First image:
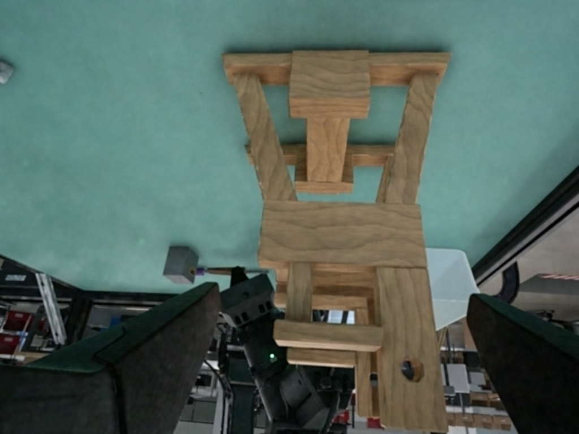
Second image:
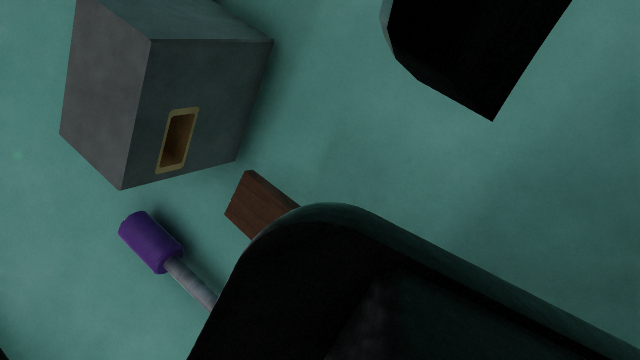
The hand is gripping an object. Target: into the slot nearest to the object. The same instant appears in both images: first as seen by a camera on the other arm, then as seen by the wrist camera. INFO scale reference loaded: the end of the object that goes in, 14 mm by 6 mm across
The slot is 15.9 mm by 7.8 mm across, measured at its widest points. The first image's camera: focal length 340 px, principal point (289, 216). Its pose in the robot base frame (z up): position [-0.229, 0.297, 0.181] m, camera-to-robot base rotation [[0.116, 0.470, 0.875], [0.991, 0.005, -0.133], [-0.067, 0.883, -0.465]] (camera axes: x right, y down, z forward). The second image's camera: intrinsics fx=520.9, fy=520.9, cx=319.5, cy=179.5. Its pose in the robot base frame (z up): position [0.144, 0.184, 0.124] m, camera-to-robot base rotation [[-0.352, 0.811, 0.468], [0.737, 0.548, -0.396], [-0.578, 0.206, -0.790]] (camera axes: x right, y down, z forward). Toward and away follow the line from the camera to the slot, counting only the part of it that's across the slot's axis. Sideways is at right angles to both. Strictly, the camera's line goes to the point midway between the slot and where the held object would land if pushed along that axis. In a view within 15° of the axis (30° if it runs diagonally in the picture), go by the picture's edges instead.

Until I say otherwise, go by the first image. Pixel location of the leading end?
(208, 270)
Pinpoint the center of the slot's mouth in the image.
(192, 271)
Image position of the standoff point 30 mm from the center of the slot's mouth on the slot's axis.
(212, 272)
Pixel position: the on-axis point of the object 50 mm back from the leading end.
(242, 271)
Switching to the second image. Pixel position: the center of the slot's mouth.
(177, 140)
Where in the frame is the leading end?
(237, 191)
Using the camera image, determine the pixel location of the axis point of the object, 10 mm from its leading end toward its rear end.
(264, 214)
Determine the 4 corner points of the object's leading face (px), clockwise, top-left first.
(243, 169), (252, 168), (231, 213), (222, 215)
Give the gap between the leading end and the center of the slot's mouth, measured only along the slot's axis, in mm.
22.0 mm
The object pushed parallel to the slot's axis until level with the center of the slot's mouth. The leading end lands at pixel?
(182, 146)
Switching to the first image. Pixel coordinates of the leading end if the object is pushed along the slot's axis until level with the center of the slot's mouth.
(193, 270)
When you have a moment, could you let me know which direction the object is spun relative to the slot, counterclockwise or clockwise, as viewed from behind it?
Clockwise
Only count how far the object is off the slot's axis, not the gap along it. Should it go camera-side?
Yes.
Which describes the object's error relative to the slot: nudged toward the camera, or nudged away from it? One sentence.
It's nudged away from the camera.
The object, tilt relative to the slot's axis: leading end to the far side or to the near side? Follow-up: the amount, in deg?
Near side, 1.0°
